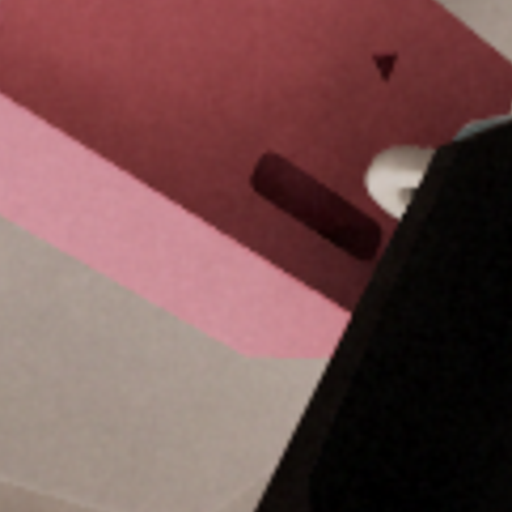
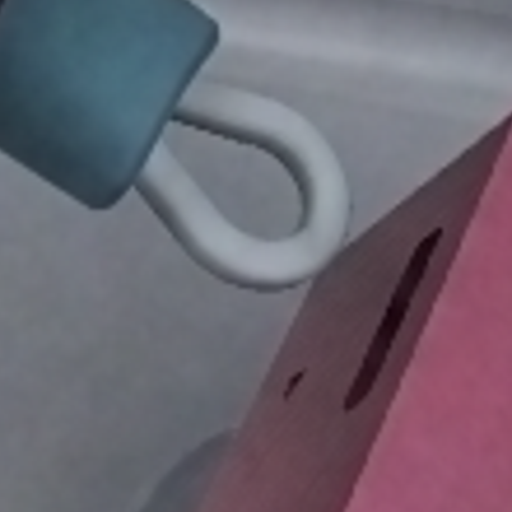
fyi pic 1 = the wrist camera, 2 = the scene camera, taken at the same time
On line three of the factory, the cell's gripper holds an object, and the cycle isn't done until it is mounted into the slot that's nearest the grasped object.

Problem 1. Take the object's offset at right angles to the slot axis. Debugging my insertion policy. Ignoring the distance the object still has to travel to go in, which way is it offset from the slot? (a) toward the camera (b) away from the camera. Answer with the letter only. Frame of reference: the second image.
b
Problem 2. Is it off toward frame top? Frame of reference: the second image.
Yes
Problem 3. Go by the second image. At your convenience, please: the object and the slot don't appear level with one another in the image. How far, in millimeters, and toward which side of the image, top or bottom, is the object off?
Toward the top, 1.6 mm
